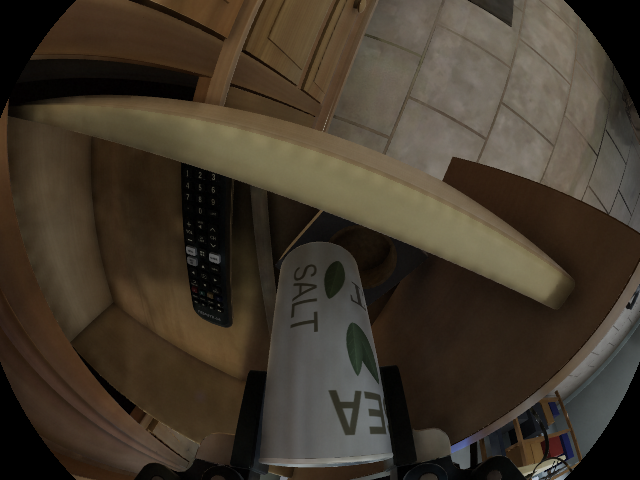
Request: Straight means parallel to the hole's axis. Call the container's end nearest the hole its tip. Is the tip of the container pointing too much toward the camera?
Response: Yes

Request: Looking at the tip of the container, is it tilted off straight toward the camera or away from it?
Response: Toward

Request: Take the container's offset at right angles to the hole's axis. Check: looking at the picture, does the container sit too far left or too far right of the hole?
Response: Too far left

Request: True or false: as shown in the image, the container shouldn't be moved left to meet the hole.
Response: True

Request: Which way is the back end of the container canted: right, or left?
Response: It's canted right.
